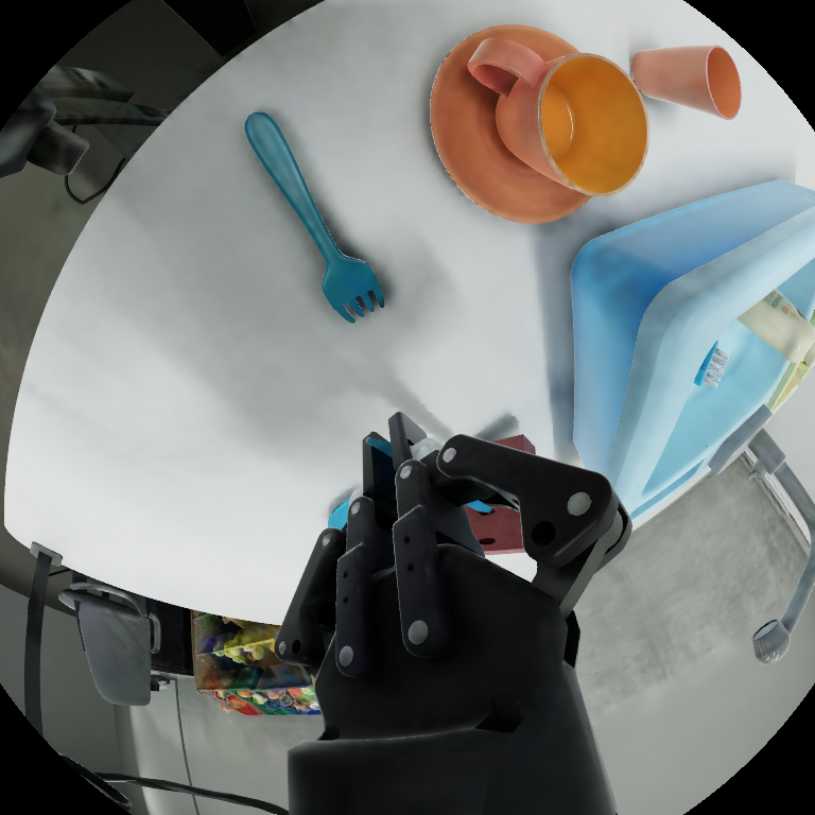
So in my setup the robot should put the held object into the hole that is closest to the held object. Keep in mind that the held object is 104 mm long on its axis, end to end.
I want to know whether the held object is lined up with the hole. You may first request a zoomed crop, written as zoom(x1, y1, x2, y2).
zoom(440, 460, 550, 570)
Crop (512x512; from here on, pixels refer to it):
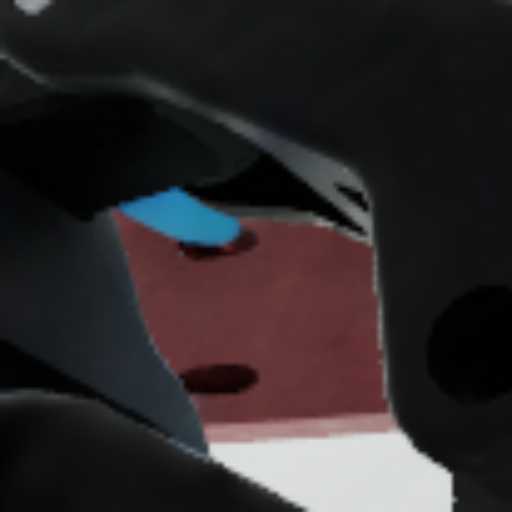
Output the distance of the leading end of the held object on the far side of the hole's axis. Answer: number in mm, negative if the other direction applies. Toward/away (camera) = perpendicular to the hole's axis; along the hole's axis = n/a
-5.8
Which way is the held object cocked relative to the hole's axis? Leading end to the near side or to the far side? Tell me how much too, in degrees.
3° to the near side
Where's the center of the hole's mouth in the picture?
[217, 243]
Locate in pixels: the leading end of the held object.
[222, 237]
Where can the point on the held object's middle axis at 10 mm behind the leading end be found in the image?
[188, 216]
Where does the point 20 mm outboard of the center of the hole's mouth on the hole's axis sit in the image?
[150, 215]
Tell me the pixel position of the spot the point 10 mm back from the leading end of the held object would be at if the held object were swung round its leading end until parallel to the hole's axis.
[188, 223]
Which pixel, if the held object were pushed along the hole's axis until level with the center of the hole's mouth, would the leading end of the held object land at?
[252, 249]
